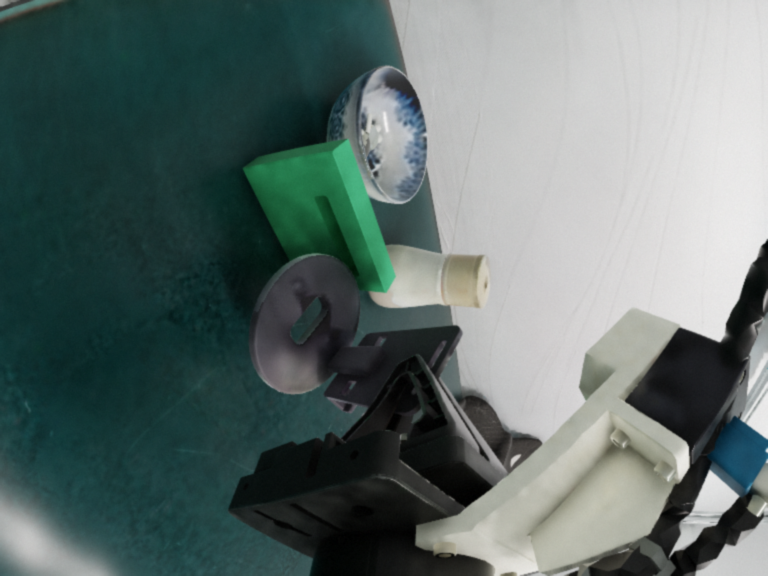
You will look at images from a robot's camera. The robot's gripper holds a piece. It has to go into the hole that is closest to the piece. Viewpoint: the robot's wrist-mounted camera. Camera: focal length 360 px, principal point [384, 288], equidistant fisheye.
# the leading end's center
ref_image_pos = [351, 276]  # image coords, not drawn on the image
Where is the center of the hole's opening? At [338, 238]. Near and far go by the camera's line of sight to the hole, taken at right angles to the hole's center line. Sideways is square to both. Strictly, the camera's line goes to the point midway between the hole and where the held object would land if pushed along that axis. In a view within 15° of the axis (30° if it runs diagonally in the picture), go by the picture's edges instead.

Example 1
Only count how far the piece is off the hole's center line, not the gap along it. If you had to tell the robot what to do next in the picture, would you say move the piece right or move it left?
I'd say move it left.
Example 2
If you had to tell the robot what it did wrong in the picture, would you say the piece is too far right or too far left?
I'd say it's too far right.
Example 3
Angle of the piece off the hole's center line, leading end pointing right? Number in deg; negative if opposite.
4
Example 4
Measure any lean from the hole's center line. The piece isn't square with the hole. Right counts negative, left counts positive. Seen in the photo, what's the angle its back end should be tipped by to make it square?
-4°
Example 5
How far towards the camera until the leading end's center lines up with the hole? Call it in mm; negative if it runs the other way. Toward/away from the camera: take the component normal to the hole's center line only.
17.6
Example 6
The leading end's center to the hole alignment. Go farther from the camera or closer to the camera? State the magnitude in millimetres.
Closer, 17.6 mm
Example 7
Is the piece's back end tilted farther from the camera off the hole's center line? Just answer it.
Yes
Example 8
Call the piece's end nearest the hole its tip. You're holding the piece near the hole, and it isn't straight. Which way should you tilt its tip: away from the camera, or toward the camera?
away
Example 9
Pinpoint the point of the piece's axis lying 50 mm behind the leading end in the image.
[305, 333]
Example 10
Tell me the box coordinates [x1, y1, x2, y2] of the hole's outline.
[313, 195, 360, 276]
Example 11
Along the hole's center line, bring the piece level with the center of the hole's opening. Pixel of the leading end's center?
[354, 272]
